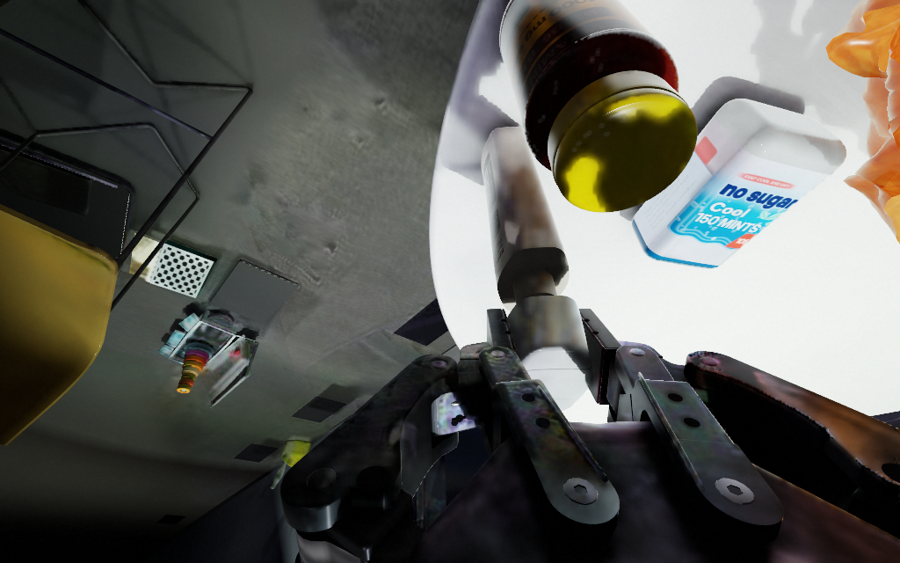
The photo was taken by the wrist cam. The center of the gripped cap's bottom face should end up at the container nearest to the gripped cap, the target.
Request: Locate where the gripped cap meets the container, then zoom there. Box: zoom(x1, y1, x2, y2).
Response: zoom(450, 240, 630, 420)
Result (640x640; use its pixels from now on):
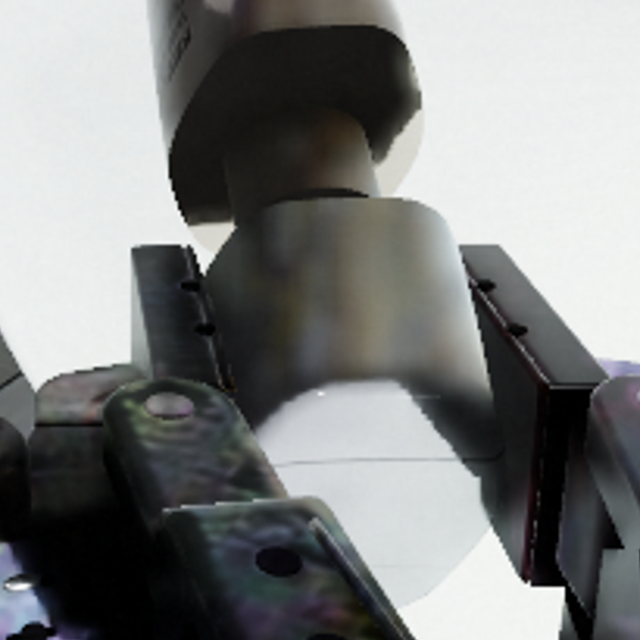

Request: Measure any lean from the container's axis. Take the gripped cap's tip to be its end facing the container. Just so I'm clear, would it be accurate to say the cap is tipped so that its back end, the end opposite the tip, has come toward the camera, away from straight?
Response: Yes

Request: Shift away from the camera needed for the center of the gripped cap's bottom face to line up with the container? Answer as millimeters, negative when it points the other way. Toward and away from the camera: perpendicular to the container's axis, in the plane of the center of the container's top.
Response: 2.1

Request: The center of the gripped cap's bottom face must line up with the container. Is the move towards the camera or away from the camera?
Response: Away

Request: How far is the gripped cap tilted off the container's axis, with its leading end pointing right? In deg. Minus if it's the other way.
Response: 1
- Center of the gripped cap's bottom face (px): (321, 333)
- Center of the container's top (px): (314, 233)
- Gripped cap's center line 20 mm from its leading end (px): (352, 489)
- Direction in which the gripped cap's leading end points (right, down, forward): [0.00, -0.71, 0.70]
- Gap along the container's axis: 14.9 mm
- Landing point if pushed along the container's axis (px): (299, 226)
